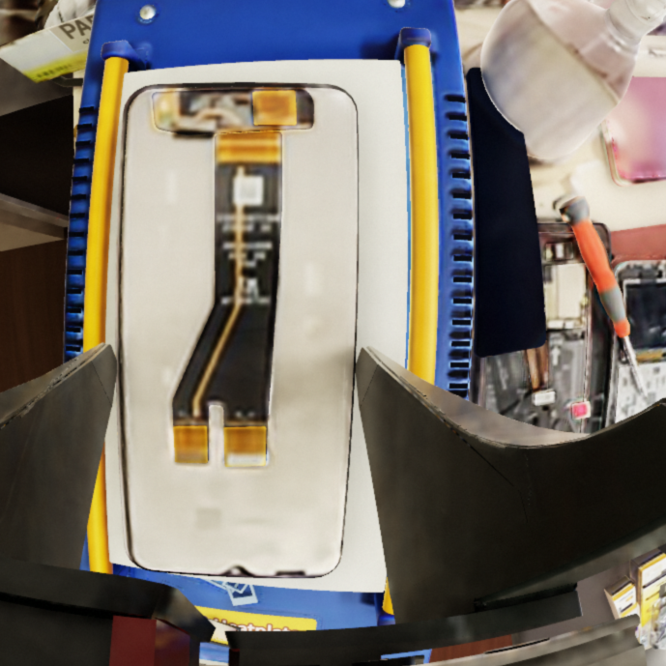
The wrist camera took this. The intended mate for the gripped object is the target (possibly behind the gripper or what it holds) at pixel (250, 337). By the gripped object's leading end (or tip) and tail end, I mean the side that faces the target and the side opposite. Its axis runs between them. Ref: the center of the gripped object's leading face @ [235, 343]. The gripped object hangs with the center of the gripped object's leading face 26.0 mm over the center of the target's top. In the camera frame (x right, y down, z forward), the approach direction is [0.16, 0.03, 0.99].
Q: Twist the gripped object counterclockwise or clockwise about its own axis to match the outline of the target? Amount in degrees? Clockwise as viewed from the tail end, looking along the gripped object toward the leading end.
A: Clockwise, 0.7°
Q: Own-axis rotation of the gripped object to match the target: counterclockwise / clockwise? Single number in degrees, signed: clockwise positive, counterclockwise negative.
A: 0.7
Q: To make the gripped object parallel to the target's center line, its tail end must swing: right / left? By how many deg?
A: Left, 9.0°
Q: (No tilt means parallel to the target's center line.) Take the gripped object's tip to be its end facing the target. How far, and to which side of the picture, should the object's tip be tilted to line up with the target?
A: 9.0° to the right
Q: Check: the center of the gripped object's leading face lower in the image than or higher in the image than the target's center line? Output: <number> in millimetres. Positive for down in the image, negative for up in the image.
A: 0.4
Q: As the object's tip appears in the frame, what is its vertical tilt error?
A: Tip tilted up
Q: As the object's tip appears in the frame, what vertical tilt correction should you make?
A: Tip tilted down
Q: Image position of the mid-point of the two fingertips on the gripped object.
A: [234, 341]
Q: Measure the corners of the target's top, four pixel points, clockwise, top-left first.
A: [120, 64], [410, 55], [387, 608], [105, 576]
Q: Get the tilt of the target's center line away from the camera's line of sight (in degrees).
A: 9.6°
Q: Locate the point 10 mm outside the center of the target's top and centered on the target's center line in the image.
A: [245, 339]
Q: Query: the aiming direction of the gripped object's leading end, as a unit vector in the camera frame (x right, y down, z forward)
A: [0.00, -0.02, 1.00]
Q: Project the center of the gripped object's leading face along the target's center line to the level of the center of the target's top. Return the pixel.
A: [248, 338]
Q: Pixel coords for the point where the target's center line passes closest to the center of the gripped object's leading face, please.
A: [237, 342]
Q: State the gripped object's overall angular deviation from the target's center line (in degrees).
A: 9.6°
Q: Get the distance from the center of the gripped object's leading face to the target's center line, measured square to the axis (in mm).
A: 0.8 mm
